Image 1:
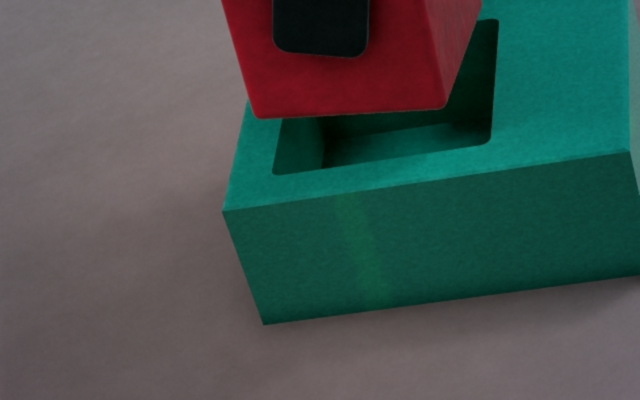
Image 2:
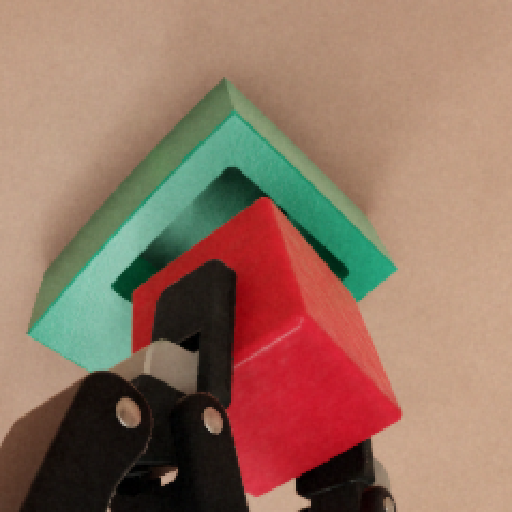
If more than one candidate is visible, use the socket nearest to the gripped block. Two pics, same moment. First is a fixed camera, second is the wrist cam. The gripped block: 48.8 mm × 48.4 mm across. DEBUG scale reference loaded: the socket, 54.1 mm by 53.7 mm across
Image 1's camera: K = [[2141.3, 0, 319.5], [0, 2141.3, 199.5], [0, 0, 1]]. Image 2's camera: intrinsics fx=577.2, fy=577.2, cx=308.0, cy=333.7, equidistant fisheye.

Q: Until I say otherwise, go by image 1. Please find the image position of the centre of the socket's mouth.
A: x=388, y=94

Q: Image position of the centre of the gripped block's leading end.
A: x=371, y=64

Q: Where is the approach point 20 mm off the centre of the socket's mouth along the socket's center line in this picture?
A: x=368, y=27

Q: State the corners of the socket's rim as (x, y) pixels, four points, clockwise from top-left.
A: x=296, y=50, x=499, y=17, x=490, y=143, x=270, y=176

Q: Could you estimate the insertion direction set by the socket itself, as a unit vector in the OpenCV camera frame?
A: [0.26, 0.78, 0.57]

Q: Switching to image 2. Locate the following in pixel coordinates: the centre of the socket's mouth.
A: x=232, y=279

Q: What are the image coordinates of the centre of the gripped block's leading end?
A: x=246, y=293

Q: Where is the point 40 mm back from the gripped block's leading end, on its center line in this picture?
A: x=268, y=395

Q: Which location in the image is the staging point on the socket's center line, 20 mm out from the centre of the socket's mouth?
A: x=239, y=319

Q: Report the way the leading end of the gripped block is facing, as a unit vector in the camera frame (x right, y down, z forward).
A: [-0.21, -0.68, 0.70]

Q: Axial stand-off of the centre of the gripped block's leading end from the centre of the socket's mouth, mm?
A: 8.1 mm

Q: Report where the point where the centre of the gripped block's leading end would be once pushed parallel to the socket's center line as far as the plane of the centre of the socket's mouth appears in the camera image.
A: x=243, y=278

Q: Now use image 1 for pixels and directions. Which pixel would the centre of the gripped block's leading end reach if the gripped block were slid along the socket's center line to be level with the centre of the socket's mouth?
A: x=379, y=90

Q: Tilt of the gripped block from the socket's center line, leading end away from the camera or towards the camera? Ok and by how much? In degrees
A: towards, 3°

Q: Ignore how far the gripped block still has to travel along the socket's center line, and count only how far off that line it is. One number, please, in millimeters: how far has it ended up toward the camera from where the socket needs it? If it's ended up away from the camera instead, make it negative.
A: -2.9 mm

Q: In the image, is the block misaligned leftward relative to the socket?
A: Yes

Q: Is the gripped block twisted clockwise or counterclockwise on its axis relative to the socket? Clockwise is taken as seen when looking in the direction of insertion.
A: clockwise

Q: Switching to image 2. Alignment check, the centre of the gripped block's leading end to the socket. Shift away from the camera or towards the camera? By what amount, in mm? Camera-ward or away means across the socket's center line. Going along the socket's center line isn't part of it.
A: towards, 0.4 mm
